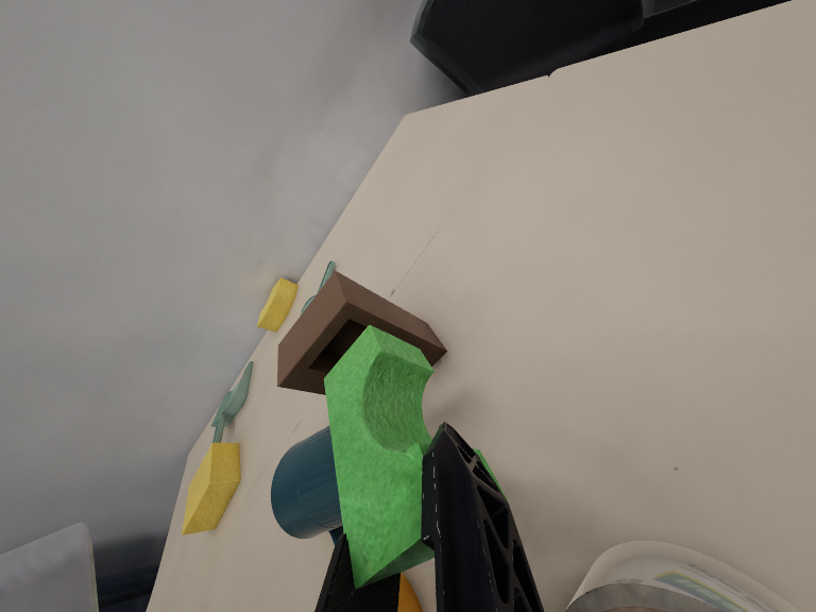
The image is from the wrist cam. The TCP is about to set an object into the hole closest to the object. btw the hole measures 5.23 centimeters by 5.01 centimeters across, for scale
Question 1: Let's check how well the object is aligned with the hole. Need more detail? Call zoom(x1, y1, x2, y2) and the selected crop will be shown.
zoom(180, 200, 480, 500)
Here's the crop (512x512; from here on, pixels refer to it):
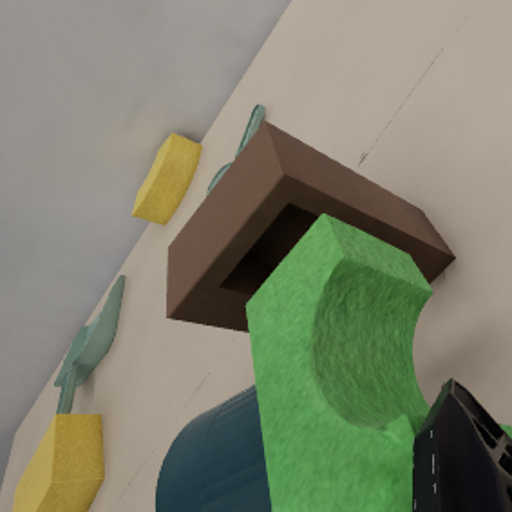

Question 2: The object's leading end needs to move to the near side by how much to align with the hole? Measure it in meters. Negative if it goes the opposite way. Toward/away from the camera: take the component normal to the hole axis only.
-0.0119

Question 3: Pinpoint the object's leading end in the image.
(332, 276)

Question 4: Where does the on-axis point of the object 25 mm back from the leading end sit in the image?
(349, 325)

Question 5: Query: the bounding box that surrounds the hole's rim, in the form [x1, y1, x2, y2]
[218, 202, 371, 308]

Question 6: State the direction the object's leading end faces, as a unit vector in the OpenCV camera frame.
[-0.36, -0.54, 0.76]

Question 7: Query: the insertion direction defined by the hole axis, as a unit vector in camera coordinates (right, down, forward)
[-0.38, -0.56, 0.74]

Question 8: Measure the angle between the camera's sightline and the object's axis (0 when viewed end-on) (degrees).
49

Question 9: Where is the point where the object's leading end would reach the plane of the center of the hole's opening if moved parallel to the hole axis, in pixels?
(316, 235)

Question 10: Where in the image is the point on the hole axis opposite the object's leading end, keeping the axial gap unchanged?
(311, 303)
